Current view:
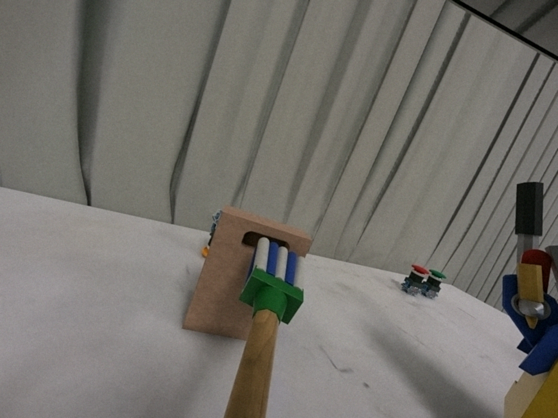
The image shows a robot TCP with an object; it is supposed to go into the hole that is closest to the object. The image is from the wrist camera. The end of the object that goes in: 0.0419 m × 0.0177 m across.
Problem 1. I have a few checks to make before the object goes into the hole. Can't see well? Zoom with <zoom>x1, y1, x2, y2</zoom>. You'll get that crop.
<zoom>180, 168, 430, 418</zoom>
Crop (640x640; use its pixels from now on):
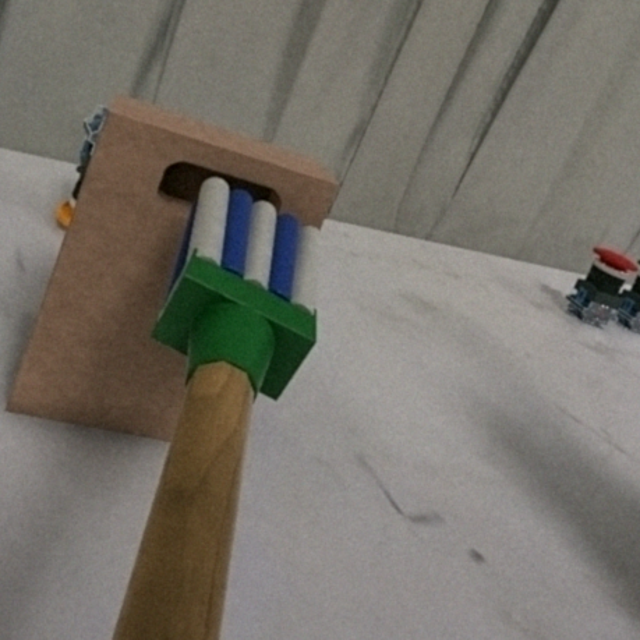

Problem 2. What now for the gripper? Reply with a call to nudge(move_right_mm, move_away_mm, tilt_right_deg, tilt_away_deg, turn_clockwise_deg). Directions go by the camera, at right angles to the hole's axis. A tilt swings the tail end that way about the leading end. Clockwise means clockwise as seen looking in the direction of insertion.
nudge(-9.4, -3.2, 16, 1, -6)

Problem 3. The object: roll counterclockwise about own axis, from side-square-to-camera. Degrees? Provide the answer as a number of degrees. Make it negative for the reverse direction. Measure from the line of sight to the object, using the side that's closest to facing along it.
-16
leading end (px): (257, 222)
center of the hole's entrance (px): (219, 200)
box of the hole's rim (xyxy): [155, 162, 281, 235]
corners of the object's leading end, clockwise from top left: (209, 171), (328, 232), (304, 271), (188, 211)
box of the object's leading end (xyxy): [188, 171, 328, 271]
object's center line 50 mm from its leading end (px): (233, 329)
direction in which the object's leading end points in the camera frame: [0.11, -0.27, 0.96]
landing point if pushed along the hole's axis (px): (248, 199)
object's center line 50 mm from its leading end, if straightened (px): (295, 315)
